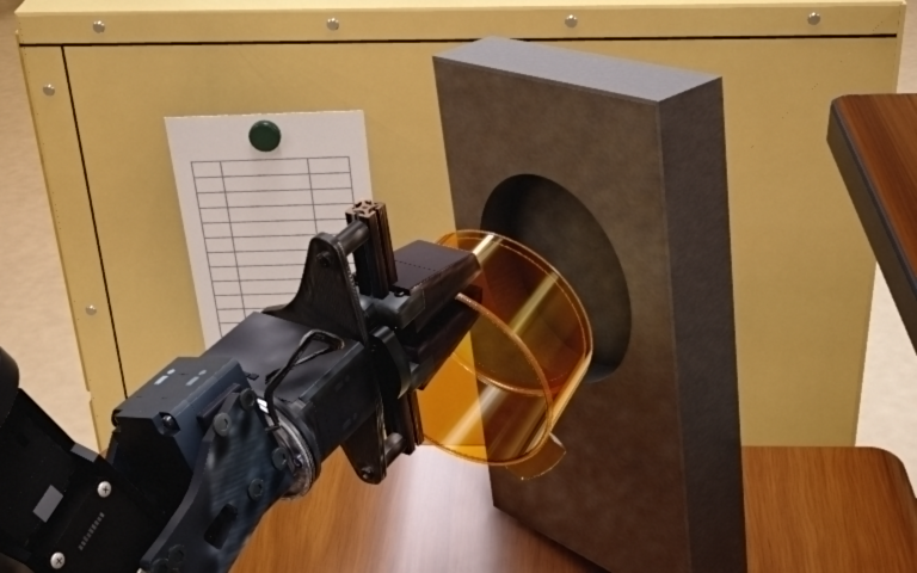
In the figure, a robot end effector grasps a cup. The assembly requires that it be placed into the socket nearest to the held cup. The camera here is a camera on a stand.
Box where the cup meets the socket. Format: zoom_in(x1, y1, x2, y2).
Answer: zoom_in(340, 80, 790, 530)
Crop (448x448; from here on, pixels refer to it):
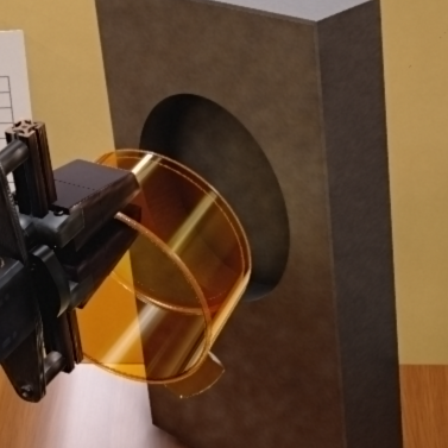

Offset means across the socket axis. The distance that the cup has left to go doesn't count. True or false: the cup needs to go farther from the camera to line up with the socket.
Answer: False

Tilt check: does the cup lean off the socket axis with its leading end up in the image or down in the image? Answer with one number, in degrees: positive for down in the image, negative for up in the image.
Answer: -18.9

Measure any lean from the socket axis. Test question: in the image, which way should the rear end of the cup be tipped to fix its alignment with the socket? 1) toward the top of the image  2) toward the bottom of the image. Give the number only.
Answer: 1

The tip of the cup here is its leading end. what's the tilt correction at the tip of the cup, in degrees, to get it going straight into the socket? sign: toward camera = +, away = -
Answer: +9.7°

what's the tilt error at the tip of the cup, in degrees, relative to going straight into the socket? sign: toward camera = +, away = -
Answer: -9.7°
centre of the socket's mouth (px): (210, 199)
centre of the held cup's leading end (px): (161, 232)
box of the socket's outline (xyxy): [138, 94, 289, 301]
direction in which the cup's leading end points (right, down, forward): [0.51, -0.57, 0.64]
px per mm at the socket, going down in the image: 2.6
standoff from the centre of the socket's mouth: 21.2 mm
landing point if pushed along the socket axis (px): (202, 213)
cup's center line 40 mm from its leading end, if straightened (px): (80, 270)
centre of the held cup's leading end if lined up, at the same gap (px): (169, 218)
